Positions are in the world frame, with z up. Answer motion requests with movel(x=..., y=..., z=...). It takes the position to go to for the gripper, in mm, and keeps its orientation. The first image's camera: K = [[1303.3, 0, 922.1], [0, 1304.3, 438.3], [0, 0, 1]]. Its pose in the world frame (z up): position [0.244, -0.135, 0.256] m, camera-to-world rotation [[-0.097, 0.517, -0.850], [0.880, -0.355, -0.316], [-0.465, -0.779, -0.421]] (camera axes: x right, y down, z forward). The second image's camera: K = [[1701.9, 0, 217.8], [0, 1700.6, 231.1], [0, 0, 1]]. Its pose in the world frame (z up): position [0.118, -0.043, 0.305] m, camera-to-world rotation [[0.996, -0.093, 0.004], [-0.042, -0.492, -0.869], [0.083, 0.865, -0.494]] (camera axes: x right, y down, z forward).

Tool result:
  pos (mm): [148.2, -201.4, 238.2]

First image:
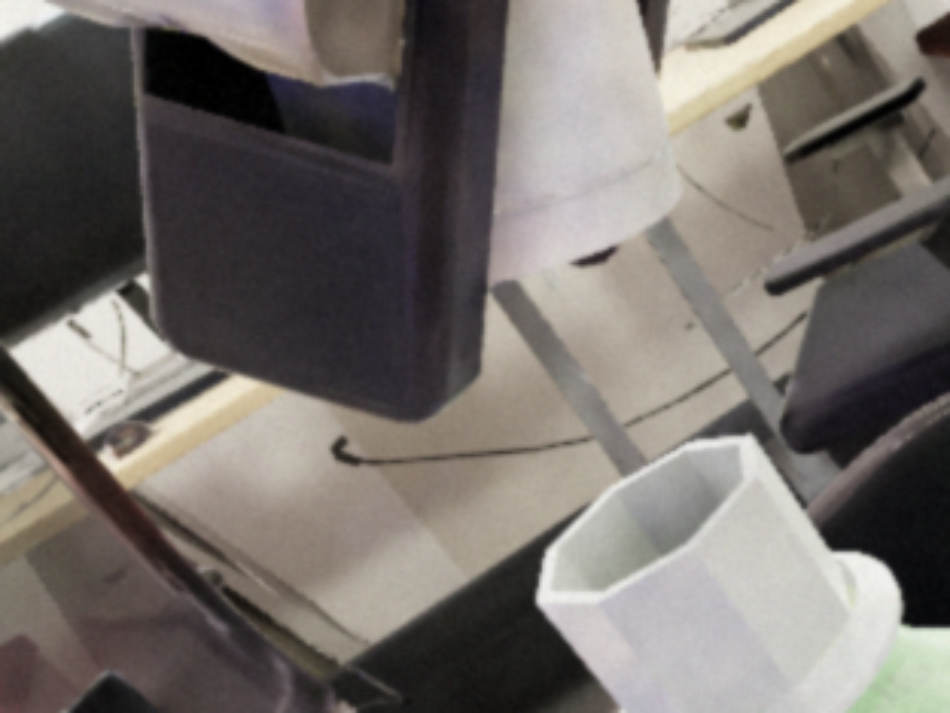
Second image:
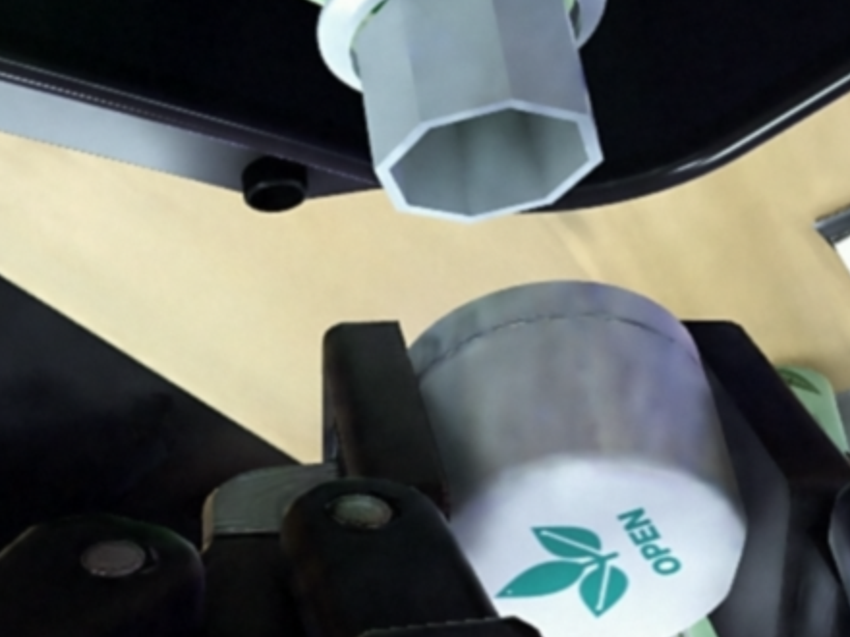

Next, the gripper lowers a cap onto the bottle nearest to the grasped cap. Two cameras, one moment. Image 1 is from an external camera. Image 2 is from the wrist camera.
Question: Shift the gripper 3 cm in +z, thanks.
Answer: movel(x=148.2, y=-201.4, z=268.2)
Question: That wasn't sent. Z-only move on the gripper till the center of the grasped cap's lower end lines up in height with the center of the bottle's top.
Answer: movel(x=148.2, y=-201.4, z=209.7)
